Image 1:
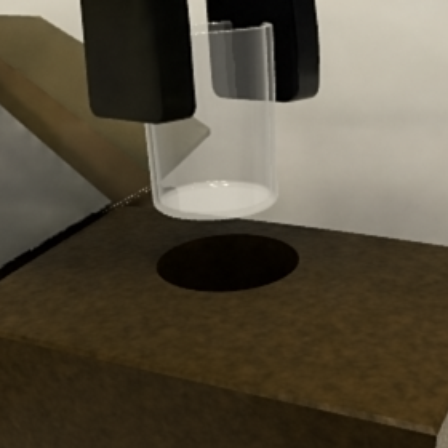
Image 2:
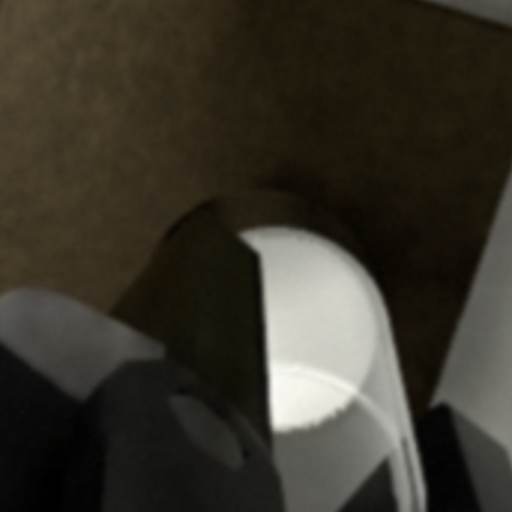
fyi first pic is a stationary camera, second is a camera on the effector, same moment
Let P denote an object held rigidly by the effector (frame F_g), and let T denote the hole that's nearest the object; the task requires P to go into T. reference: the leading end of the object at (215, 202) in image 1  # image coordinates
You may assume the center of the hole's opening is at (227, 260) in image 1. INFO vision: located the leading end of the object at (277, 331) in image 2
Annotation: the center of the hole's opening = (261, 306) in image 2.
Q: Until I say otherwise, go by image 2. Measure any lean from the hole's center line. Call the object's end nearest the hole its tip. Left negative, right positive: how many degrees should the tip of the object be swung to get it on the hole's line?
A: 3°
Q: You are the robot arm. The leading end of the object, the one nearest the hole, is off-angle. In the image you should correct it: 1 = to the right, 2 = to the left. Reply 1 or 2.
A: 1
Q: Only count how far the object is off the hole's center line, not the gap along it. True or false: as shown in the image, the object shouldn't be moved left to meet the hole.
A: False
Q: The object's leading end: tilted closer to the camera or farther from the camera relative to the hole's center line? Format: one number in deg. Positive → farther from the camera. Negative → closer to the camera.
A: 0
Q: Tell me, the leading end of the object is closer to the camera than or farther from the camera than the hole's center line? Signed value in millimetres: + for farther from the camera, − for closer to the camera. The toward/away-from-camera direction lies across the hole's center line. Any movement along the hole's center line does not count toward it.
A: -2.1
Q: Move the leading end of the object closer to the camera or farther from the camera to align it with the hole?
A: farther
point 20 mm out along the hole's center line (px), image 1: (219, 153)
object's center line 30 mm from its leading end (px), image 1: (204, 33)
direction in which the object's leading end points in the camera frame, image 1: [0.09, 0.89, 0.45]
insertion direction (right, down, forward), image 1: [0.11, 0.86, 0.50]
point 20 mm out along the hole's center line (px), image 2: (246, 393)
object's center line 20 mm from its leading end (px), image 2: (276, 432)
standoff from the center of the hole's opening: 10.2 mm
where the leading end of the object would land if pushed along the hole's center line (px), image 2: (282, 291)
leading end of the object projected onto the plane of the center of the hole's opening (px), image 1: (220, 255)
